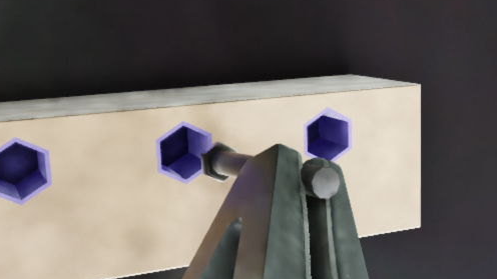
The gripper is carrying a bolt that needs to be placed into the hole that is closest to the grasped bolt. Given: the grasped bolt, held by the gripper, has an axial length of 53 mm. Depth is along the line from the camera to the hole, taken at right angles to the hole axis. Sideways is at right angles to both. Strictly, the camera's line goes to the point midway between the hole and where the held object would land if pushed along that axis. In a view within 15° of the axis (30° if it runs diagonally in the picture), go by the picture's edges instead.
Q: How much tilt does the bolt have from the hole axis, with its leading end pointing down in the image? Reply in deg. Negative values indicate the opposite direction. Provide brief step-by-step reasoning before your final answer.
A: Leading end at (216, 161)
50 mm back along its center line: (317, 181)
If it were straight, that would be at (312, 211)
The difference has a component of 29.4 px up in the image
At about 5.75 px/mm, that's 29.4 / 5.75 = 5.1 mm
Its back end leans asin(5.1 / 50) = 6° that way, so its leading end points down in the image
=> 6

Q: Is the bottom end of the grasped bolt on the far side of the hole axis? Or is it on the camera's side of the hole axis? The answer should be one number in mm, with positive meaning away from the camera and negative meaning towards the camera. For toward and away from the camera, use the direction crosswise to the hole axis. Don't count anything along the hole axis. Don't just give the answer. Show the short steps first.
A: Leading end at (216, 161), hole at (184, 152)
Gap along the axis ≈ 3.2 mm
Pushed straight in, it lands at (212, 158)
Its miss has a component of 26.8 px away from the camera
Scale that way ≈ 3.96 px/mm
Offset = 26.8 / 3.96 = 6.8 mm
=> 6.8

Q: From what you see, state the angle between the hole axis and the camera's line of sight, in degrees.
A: 20

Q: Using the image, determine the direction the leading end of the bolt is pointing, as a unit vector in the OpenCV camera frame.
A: [-0.39, -0.04, 0.92]

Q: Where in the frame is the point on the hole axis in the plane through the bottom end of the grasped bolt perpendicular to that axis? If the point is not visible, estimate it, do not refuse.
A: (188, 155)

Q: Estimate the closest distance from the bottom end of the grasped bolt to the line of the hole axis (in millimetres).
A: 7.0
